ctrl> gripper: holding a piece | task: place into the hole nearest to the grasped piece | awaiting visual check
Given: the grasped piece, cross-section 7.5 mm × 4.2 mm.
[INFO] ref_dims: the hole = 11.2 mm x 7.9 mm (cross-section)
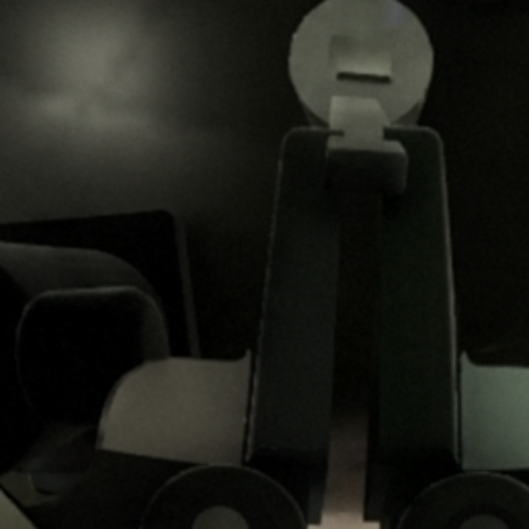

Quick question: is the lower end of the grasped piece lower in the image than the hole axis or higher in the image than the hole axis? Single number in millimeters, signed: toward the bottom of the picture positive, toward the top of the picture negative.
+9.4
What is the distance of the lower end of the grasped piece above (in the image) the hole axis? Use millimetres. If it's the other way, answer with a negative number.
-9.4
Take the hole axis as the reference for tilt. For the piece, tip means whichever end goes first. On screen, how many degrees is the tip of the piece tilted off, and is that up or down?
16°, up
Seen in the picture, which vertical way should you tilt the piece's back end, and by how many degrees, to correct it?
Up, 16°
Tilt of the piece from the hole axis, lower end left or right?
Left
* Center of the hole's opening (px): (360, 59)
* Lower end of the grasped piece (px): (353, 109)
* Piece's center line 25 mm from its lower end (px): (357, 128)
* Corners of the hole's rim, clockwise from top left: (330, 34), (395, 39), (391, 84), (325, 79)
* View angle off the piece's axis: 6°
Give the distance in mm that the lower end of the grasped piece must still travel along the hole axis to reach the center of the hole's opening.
Can't tell exactly when looking along the axis: roughly 0 to 13 mm. A look from the side would settle it.
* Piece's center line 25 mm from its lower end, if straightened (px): (349, 75)
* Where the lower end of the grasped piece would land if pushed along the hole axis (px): (354, 113)
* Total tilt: 17°
